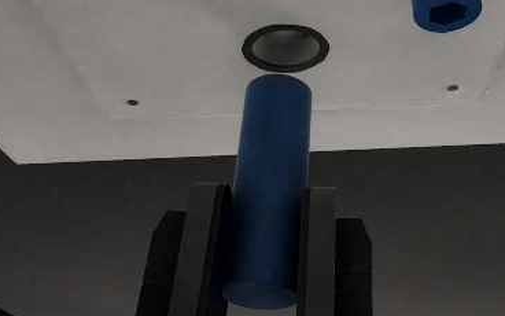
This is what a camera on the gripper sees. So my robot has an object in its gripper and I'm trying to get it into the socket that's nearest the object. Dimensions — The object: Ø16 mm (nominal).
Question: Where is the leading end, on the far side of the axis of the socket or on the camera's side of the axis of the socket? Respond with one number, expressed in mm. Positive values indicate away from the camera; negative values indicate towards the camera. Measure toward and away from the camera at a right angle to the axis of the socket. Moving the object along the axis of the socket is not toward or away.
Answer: -2
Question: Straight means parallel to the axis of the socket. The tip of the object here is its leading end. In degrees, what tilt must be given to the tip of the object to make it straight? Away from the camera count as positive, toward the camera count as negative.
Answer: -7°
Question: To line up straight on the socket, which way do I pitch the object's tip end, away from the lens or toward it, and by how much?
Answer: Toward the lens, 7°
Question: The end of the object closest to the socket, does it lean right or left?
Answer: It leans right.
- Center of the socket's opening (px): [286, 50]
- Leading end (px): [278, 93]
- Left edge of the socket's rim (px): [251, 50]
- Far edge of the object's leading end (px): [279, 112]
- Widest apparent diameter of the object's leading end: 67 px
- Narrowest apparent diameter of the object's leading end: 40 px
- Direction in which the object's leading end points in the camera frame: [0.06, -0.81, 0.58]
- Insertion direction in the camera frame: [-0.03, -0.88, 0.47]
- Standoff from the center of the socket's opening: 13 mm
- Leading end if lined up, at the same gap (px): [287, 96]
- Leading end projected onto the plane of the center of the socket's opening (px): [278, 46]
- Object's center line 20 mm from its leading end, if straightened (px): [280, 170]
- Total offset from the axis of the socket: 3 mm
